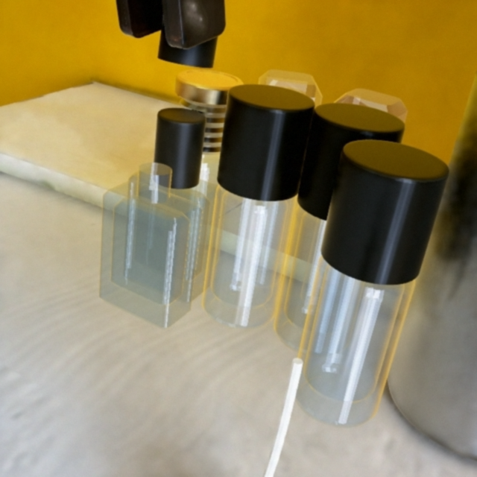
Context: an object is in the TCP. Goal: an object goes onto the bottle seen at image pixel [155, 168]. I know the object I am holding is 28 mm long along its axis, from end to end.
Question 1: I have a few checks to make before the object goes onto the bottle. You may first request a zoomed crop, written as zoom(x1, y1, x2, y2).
zoom(70, 10, 270, 210)
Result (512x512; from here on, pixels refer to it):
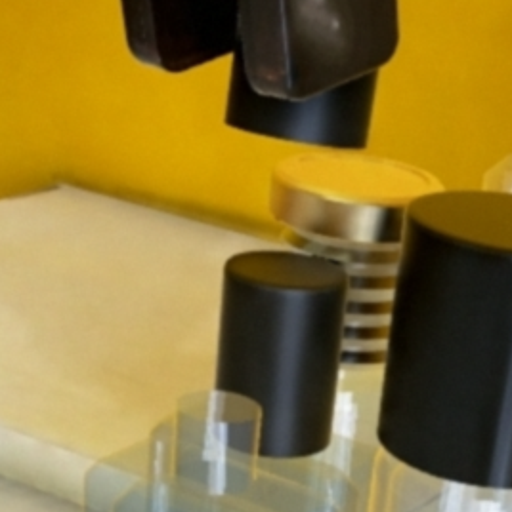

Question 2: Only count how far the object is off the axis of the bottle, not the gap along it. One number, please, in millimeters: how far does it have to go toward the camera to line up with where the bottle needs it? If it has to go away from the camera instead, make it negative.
-3.8 mm

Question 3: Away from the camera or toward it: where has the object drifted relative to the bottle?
Toward it

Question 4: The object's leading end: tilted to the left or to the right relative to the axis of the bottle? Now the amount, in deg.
3° left

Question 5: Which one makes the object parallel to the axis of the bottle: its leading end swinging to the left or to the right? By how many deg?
3° right

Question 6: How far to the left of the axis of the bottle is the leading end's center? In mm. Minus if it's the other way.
-7.4

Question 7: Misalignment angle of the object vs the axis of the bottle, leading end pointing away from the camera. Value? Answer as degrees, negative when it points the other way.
-8
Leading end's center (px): (295, 134)
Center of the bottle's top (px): (218, 406)
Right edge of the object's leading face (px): (366, 147)
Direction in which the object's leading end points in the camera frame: [-0.18, 0.93, 0.33]
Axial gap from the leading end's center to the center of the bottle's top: 41.6 mm
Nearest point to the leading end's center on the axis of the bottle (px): (241, 121)
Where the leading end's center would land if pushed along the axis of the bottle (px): (268, 421)
